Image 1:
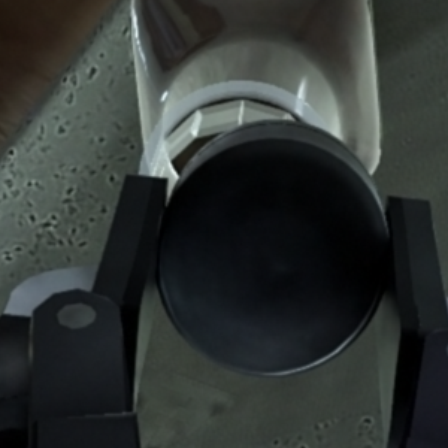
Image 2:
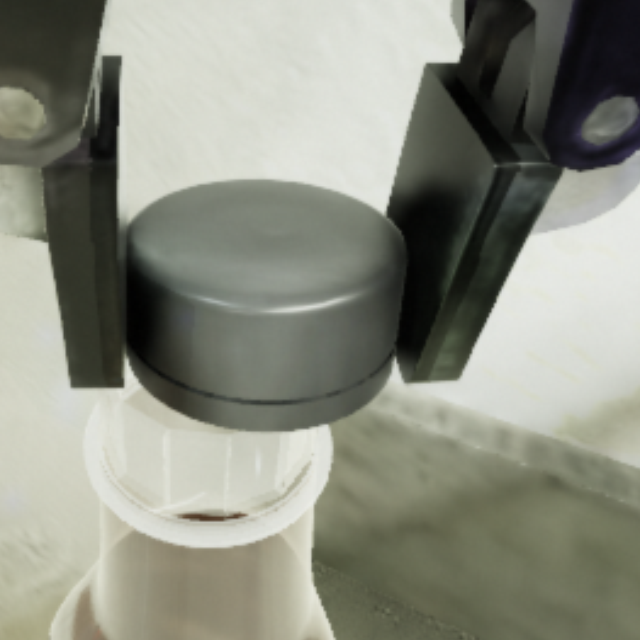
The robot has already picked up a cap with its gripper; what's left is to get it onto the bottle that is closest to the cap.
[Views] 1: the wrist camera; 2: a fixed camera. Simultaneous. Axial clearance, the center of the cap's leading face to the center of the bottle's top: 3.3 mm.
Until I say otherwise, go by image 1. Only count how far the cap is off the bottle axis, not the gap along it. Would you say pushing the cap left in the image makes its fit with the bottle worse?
No

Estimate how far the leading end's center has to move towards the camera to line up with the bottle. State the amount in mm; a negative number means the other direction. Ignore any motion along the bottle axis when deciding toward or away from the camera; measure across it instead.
1.2

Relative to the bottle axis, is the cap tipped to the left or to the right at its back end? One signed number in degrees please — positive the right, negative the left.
0

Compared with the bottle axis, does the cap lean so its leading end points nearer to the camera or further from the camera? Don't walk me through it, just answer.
Further

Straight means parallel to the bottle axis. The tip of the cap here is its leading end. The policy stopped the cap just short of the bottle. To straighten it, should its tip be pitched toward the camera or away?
Its tip should be pitched toward the camera.
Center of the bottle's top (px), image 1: (237, 213)
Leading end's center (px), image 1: (274, 229)
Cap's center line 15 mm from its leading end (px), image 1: (273, 256)
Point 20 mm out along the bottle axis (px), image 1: (230, 258)
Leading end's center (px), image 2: (258, 341)
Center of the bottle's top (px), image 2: (211, 355)
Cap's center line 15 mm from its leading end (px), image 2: (265, 248)
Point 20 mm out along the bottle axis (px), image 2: (215, 239)
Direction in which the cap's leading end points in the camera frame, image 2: [-0.03, 0.90, 0.44]
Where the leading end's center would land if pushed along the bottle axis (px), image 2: (257, 359)
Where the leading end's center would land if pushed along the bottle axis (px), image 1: (274, 222)
